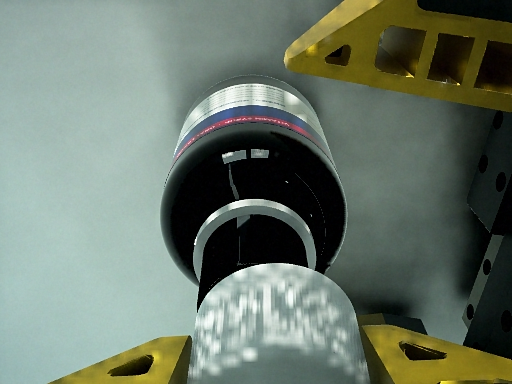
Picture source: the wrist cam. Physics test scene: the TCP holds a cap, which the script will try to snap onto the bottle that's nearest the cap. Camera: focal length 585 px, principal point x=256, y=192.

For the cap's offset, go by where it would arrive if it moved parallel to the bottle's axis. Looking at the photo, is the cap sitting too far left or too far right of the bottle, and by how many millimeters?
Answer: Too far right, 3 mm

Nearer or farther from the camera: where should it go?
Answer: farther

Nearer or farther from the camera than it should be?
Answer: nearer
